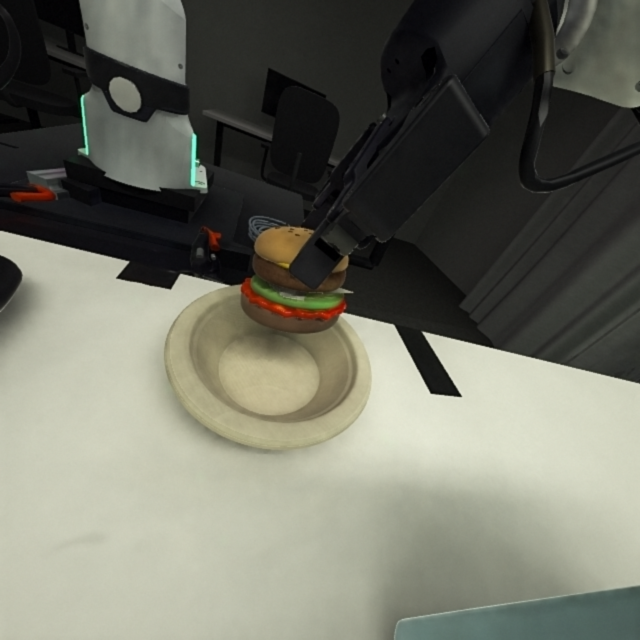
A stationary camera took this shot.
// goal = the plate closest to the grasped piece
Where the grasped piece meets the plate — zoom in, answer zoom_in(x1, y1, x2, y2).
zoom_in(80, 170, 410, 500)
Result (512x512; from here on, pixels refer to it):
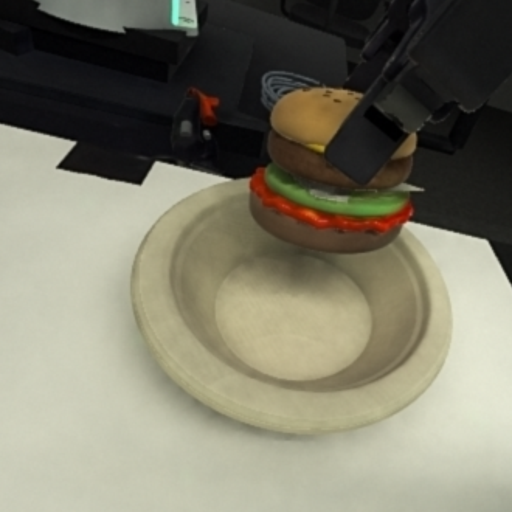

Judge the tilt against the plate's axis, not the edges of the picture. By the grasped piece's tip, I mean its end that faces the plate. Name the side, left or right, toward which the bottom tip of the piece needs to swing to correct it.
left

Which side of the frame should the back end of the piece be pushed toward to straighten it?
Right

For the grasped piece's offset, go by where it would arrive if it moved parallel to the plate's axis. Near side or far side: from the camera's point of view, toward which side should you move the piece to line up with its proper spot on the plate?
Near side

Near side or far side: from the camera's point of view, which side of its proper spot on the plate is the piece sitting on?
Far side

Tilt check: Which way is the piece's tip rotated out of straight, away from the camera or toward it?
The tip is rotated 11.9° toward the camera.

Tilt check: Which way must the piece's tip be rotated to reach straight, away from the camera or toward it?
The tip must be rotated 11.9° away from the camera.

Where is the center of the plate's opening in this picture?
[313, 269]

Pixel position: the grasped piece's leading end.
[326, 221]

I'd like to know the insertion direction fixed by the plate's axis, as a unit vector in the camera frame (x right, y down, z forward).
[-0.33, 0.75, 0.58]

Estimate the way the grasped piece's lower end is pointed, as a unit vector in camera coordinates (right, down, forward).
[-0.19, 0.89, 0.41]

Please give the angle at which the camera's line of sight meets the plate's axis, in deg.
46.9

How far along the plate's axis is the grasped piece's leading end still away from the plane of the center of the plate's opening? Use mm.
21.2 mm

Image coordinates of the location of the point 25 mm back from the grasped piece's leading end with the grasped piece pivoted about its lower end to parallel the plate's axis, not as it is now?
[340, 180]

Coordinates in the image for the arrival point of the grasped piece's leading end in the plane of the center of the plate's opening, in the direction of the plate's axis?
[315, 251]
